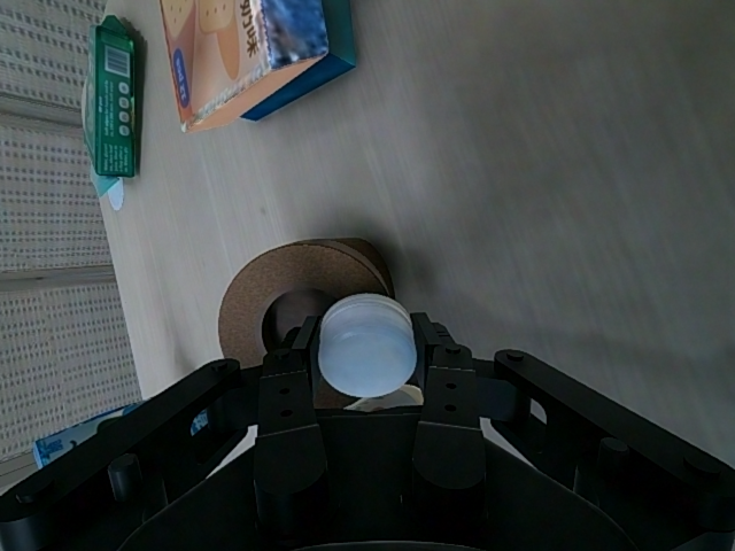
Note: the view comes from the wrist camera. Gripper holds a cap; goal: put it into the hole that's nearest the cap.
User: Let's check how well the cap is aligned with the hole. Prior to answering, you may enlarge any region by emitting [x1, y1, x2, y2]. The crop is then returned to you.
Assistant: [180, 120, 570, 510]
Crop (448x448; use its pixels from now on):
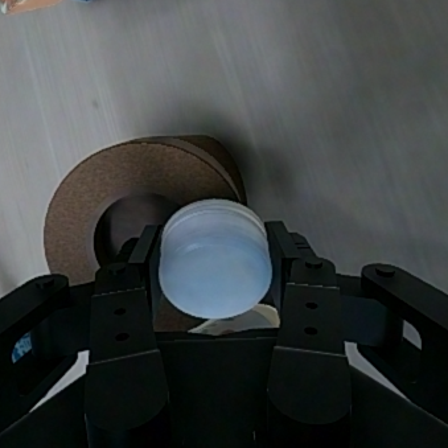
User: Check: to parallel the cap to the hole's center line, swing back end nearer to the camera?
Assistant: yes
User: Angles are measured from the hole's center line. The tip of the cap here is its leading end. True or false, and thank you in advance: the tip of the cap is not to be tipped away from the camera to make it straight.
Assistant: False
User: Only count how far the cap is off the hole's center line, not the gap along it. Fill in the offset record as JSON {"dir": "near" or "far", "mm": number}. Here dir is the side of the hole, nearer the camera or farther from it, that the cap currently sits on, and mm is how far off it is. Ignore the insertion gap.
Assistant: {"dir": "near", "mm": 10}
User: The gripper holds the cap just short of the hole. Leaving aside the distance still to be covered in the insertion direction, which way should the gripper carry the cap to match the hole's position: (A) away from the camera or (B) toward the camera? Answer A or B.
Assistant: A
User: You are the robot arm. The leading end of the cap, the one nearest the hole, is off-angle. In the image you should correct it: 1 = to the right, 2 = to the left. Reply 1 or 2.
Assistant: 1
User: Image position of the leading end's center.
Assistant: (214, 243)
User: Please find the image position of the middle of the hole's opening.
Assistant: (146, 244)
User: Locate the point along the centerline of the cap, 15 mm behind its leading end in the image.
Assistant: (215, 269)
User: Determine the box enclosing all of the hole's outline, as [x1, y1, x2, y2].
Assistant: [93, 192, 198, 293]
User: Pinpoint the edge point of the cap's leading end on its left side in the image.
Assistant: (162, 233)
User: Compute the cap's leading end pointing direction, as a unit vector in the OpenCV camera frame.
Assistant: [-0.03, -0.48, 0.88]
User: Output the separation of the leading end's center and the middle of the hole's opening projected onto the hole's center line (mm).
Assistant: 8
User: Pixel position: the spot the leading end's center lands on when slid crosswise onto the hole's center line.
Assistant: (142, 251)
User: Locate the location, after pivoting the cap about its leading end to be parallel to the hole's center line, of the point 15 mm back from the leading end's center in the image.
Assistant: (214, 257)
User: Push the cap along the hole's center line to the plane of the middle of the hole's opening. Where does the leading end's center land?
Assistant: (214, 237)
